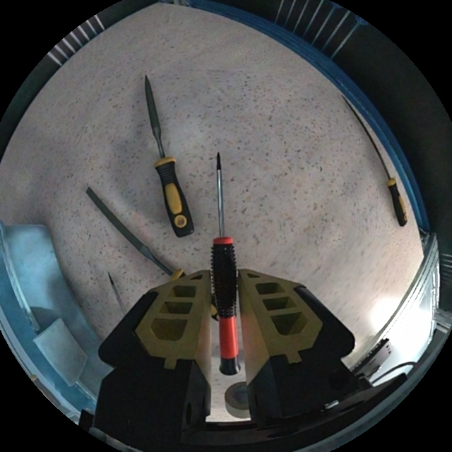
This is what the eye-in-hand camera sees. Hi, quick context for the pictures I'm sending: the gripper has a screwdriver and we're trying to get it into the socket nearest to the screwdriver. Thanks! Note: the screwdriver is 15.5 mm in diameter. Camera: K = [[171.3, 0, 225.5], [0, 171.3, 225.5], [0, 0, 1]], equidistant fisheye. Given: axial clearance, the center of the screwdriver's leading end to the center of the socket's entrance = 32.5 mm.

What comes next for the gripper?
Tilt the screwdriver's back end 4 deg to the near side, pivoting on its leading end. Shift the screwdriver 10 mm right and 5 mm to the near side. Then guide it straight in.
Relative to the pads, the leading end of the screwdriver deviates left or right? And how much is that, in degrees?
Right, 1 deg
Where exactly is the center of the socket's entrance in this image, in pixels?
(244,395)
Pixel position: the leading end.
(229,369)
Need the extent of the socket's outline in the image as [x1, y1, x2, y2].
[232, 386, 256, 404]
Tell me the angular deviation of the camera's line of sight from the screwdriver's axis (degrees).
43 deg
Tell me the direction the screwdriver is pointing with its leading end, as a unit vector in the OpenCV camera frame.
[0.05, 1.00, -0.02]
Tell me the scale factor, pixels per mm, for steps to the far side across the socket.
0.9
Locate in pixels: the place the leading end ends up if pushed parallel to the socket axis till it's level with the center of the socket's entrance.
(231,391)
